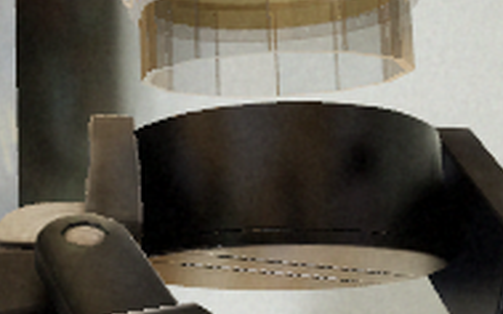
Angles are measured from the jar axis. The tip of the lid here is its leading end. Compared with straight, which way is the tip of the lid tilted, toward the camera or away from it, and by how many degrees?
Away from the camera, 9°
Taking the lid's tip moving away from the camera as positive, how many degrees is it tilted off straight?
9°
